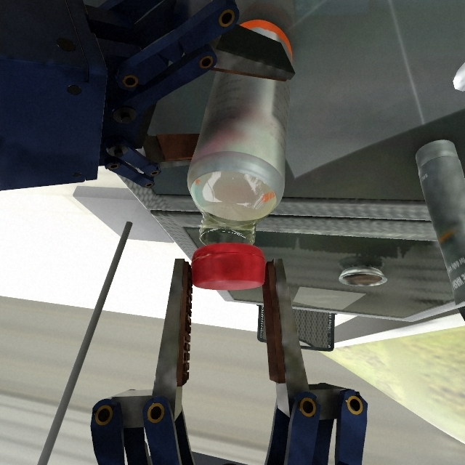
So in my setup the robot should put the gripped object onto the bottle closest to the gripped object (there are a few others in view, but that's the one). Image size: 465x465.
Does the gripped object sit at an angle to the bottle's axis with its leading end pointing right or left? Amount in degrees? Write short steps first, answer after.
Leading end at (228, 252)
10 mm back along its center line: (228, 270)
If it were straight, that would be at (225, 270)
The difference has a component of 3.2 px right
At about 1.9 px/mm, that's 3.2 / 1.9 = 1.7 mm
Its rear end leans asin(1.7 / 10) = 10° that way, so its leading end points left
Answer: Left, 10 degrees

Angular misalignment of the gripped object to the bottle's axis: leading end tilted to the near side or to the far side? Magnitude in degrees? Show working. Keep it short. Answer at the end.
If it were straight, the gripped object would be seen about 69° from end-on
It's seen about 74° from end-on
Its rear end leans 74 - 69 = 5° to the far side, so its leading end points to the near side
Answer: Near side, 5 degrees
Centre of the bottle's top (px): (225, 242)
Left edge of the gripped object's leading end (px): (193, 252)
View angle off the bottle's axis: 67 degrees
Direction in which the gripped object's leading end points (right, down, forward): [-0.02, -0.94, 0.35]
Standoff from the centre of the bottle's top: 5.6 mm
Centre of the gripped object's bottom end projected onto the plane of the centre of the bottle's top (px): (229, 243)
